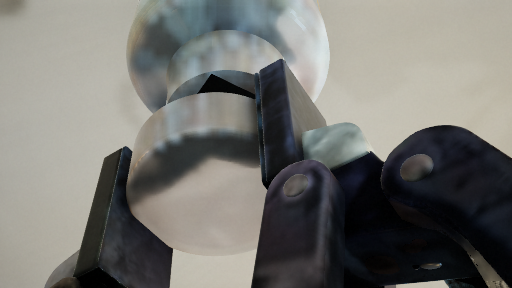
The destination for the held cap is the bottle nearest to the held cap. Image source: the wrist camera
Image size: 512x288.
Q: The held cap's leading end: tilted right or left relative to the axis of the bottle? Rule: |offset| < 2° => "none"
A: none
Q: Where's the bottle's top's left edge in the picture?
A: (163, 119)
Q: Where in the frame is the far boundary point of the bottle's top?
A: (226, 165)
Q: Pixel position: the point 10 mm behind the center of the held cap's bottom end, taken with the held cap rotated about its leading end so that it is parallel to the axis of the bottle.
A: (216, 193)
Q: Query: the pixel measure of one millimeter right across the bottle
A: 4.1
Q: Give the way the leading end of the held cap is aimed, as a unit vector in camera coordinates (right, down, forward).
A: [-0.05, -0.63, 0.77]
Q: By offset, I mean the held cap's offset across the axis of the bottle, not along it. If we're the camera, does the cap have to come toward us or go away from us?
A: toward us
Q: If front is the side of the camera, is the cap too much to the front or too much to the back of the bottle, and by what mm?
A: Too much to the back, 4 mm.
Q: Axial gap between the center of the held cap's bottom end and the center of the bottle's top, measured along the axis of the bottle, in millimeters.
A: 10 mm
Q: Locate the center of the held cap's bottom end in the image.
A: (217, 161)
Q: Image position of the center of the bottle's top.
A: (227, 121)
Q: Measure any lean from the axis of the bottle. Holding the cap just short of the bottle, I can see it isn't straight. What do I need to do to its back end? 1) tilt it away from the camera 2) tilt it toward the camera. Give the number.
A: 1
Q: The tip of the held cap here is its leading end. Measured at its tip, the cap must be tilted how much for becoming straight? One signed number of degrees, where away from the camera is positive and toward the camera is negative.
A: -4°
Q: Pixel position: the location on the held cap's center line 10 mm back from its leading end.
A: (216, 190)
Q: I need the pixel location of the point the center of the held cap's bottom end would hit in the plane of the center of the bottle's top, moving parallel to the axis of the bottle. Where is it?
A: (218, 132)
